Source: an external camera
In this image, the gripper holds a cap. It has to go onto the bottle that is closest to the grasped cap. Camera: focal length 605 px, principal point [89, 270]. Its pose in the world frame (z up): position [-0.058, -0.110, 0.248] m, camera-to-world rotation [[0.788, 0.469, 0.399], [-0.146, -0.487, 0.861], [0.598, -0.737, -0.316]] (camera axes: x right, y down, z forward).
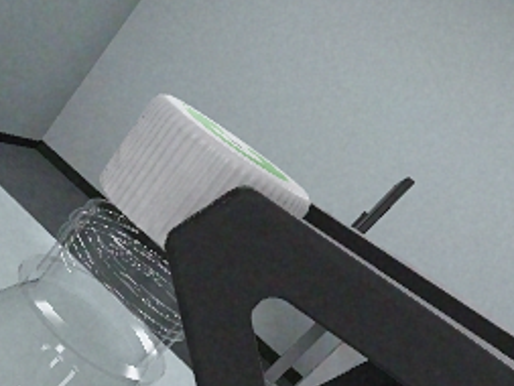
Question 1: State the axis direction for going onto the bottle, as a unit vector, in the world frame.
[0.00, 0.00, -1.00]
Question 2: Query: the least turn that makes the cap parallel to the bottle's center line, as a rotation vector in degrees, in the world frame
[-1, 4, 0]
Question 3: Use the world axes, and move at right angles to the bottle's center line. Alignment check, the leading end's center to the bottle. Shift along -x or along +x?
-x
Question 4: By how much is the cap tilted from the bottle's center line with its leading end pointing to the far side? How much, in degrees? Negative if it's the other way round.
3.1
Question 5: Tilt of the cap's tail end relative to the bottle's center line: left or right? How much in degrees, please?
left, 3.4 degrees
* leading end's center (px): [175, 226]
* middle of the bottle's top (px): [152, 247]
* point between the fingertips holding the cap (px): [200, 188]
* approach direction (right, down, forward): [-0.60, 0.74, 0.32]
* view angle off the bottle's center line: 77.0 degrees
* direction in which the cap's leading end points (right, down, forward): [-0.54, 0.76, 0.36]
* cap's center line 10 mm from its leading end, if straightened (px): [213, 181]
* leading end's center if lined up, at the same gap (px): [171, 224]
